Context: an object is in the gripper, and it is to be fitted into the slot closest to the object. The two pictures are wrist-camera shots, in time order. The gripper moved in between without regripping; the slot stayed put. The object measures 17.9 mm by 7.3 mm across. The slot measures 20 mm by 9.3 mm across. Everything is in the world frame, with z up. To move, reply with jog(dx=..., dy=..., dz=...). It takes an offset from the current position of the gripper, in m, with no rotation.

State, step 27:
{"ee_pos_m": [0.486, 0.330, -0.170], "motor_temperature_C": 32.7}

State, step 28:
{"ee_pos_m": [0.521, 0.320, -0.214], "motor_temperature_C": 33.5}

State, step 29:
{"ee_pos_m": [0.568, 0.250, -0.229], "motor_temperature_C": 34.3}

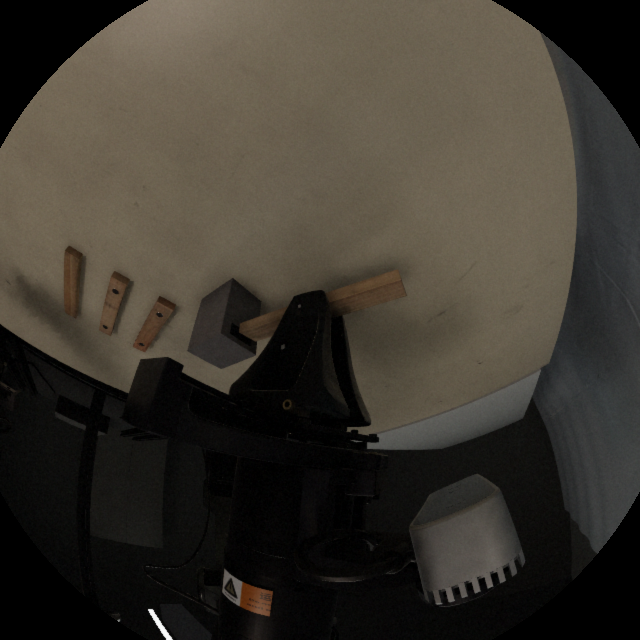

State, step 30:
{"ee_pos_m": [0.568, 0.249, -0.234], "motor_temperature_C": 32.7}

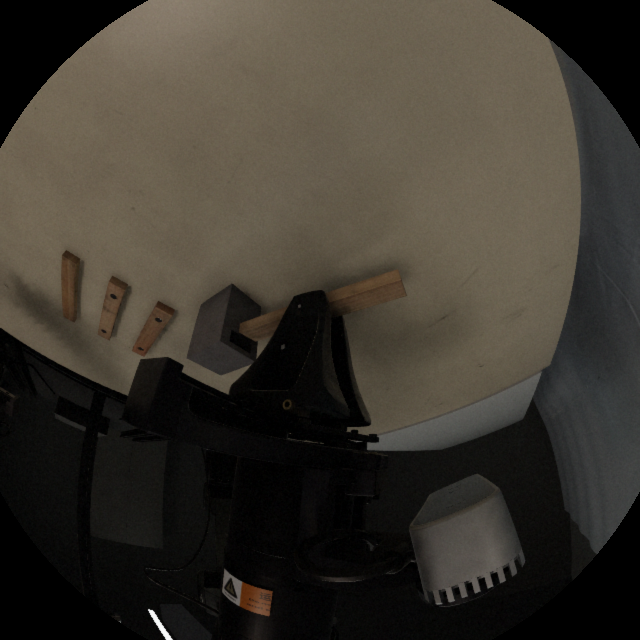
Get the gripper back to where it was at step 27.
jog(dx=-0.082, dy=0.081, dz=0.064)
